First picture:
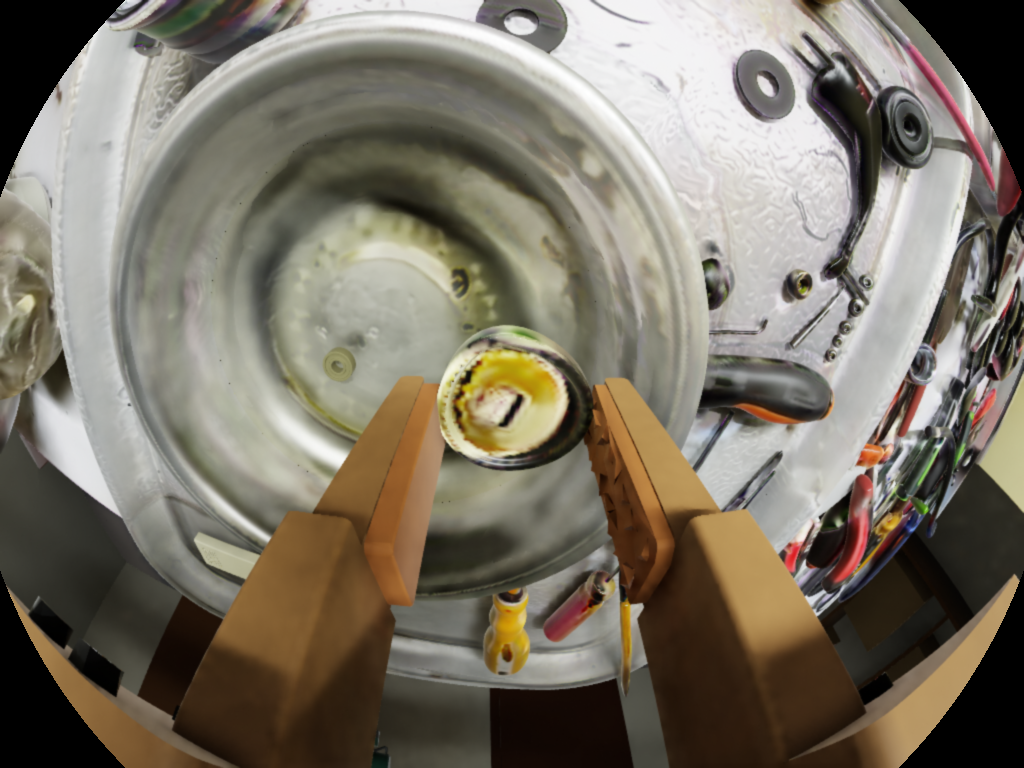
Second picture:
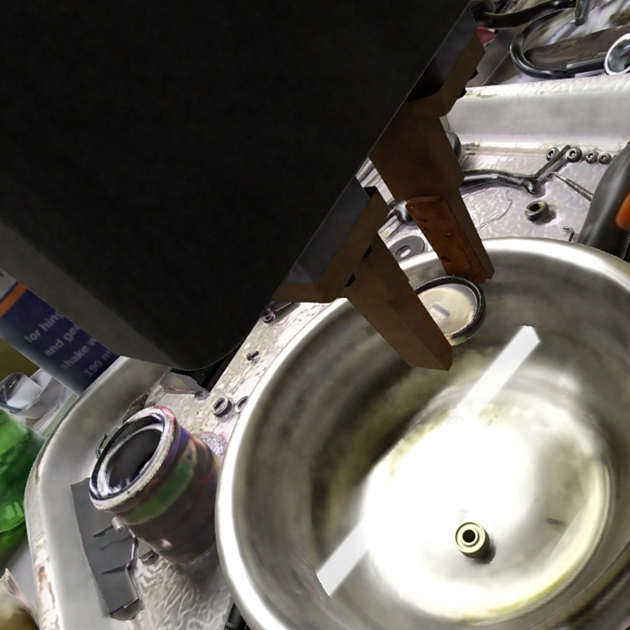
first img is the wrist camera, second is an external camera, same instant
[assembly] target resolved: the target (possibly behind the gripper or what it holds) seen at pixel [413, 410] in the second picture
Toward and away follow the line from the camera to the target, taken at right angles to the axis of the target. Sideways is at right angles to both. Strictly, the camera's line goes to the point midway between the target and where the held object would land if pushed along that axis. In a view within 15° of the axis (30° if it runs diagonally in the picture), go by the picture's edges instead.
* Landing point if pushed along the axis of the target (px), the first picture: [509, 388]
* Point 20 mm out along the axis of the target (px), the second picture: [381, 368]
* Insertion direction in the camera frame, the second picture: [0.53, 0.65, 0.54]
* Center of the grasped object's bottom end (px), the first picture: [509, 397]
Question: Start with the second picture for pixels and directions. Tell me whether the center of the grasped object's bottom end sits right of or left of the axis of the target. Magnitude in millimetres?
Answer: Right, 22.6 mm
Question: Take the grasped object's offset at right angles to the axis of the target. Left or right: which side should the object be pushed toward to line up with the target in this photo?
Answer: left
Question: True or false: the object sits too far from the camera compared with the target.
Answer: True
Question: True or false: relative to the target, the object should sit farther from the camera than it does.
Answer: False
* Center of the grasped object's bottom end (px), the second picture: [441, 316]
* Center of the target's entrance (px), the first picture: [341, 406]
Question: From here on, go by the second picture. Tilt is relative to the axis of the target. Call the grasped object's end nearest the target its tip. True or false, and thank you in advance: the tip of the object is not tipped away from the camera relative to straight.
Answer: False
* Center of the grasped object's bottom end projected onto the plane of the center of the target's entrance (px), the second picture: [446, 323]
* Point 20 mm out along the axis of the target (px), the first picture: [301, 475]
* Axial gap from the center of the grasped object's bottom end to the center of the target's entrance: 3.5 mm
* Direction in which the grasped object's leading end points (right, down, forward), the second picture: [0.44, 0.62, 0.65]
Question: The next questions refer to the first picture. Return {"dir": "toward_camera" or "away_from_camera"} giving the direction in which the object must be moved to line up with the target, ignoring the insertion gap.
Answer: {"dir": "away_from_camera"}
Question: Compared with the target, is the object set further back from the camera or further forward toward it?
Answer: Further forward
